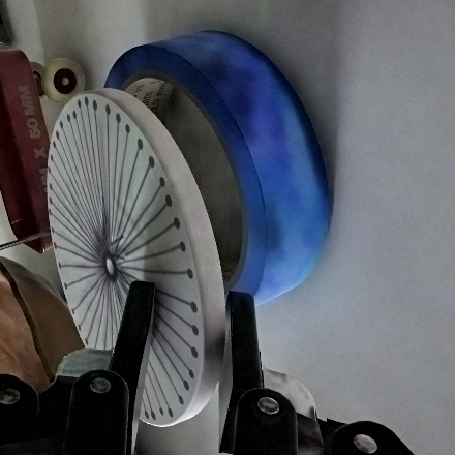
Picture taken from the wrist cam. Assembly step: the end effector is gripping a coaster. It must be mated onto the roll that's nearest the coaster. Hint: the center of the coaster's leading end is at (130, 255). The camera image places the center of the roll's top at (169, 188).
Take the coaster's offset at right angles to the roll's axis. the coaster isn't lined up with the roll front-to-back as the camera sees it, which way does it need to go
back, away from the camera
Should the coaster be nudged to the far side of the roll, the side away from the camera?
Yes
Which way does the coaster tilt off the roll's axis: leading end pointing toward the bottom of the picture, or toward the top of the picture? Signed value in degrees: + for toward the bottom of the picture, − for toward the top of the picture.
7
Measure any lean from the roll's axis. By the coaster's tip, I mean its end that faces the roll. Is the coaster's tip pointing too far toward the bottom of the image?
Yes
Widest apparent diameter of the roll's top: 287 px
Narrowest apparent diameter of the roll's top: 144 px
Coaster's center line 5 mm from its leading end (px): (116, 259)
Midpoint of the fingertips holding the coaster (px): (188, 313)
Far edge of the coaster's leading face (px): (77, 270)
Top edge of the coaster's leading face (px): (89, 98)
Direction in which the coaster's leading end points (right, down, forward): [0.88, -0.21, 0.43]
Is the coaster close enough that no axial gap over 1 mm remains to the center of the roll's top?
No
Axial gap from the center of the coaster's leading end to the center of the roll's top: 25 mm
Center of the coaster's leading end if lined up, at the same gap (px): (105, 212)
